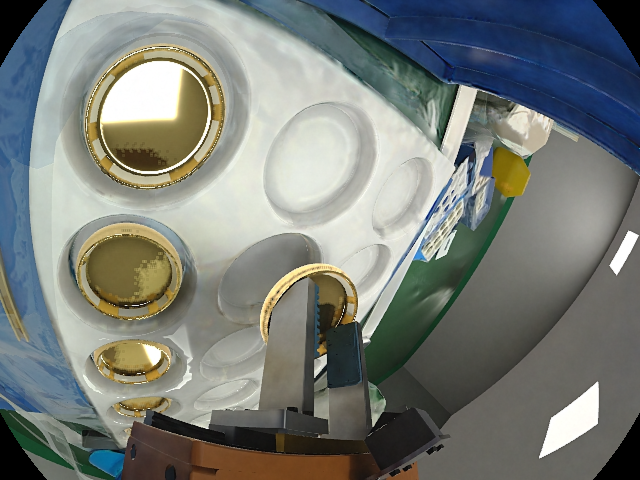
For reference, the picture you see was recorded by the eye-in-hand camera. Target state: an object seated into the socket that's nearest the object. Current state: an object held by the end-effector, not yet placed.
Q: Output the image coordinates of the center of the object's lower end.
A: (308, 311)

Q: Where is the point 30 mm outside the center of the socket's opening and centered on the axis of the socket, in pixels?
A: (296, 313)

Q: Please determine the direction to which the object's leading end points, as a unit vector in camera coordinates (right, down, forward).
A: [-0.52, -0.22, 0.82]

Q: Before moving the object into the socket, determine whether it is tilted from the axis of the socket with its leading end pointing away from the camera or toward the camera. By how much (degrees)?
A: Away, 21°

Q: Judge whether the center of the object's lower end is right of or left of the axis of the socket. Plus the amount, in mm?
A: Right, 6.9 mm

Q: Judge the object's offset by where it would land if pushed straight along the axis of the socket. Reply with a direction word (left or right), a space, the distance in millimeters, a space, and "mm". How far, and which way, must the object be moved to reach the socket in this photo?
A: left 6.9 mm

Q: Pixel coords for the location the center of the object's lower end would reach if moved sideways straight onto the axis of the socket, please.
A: (299, 318)

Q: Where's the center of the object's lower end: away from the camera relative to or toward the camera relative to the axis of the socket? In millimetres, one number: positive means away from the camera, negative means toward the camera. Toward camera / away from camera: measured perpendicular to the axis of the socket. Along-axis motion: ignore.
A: -0.3

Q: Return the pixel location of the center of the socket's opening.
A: (274, 283)

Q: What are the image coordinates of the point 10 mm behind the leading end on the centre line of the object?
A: (316, 319)
